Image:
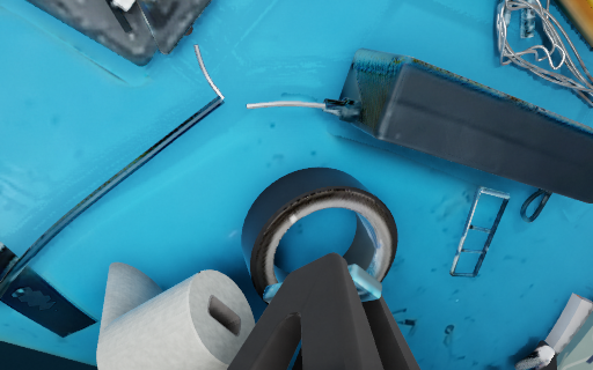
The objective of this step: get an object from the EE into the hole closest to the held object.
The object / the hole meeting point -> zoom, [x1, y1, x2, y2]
[210, 120, 460, 370]
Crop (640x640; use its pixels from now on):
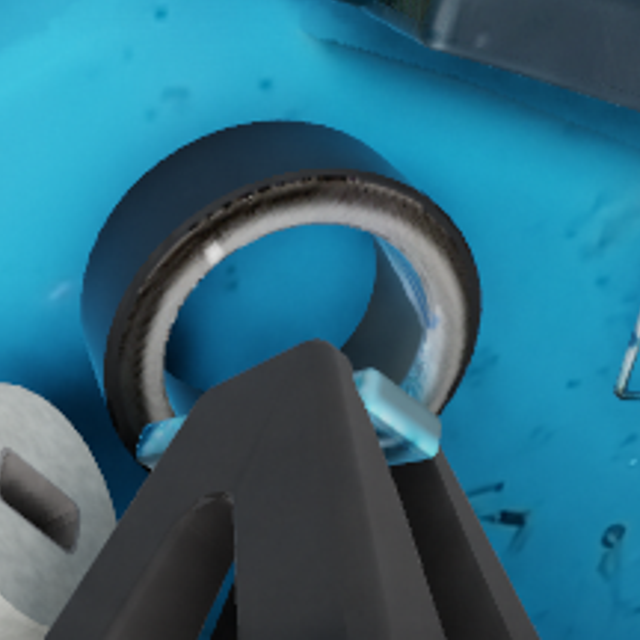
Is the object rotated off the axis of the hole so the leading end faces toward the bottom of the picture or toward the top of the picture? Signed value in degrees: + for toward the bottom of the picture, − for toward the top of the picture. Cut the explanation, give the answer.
-9
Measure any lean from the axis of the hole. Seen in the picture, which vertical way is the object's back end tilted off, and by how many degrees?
Down, 9°
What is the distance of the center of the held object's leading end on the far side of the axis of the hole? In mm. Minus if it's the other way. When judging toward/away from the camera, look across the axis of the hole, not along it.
0
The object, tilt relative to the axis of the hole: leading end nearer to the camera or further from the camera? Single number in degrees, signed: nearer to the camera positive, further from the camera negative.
-22
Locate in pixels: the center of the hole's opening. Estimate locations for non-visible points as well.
(38, 501)
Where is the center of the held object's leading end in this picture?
(171, 463)
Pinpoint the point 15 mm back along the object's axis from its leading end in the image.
(282, 440)
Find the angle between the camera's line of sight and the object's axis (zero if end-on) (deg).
40
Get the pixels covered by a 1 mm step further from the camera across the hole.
6.0
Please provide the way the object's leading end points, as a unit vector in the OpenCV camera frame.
[-0.66, 0.30, 0.68]
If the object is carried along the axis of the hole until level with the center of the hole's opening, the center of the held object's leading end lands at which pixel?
(47, 525)
